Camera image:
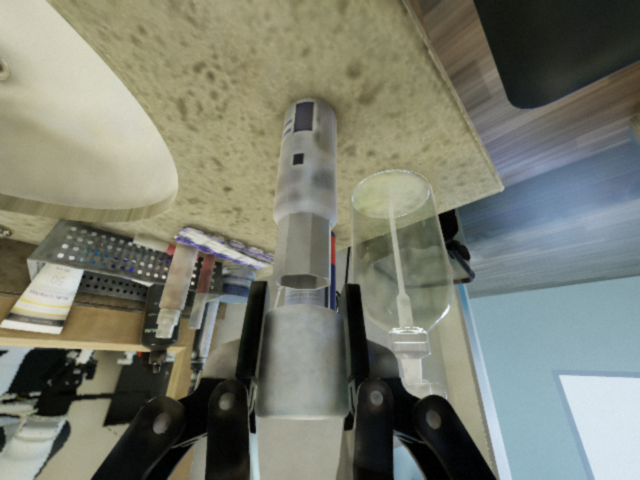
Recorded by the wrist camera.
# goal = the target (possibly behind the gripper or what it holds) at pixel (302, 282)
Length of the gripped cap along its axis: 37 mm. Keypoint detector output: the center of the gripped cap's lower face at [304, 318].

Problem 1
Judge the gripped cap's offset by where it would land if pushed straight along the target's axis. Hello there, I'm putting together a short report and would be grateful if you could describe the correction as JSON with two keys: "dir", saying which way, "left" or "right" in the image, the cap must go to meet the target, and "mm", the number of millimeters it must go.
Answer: {"dir": "left", "mm": 1.8}
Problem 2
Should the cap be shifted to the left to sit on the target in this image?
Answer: Yes
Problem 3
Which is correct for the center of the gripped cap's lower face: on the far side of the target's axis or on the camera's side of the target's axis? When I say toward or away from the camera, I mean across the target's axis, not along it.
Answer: Camera's side
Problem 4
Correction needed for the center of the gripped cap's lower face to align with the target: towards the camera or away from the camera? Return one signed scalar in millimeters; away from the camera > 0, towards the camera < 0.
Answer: 6.4
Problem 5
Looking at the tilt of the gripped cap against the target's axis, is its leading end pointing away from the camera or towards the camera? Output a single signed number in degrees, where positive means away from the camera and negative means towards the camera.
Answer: 11.5
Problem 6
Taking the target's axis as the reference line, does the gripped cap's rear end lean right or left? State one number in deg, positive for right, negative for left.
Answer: 0.5
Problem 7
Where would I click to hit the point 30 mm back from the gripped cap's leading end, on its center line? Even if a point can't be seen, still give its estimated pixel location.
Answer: [301, 396]
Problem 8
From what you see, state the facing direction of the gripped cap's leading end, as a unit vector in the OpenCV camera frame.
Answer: [0.00, -0.79, 0.61]
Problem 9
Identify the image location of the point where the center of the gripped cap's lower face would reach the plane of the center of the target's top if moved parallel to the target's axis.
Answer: [306, 278]
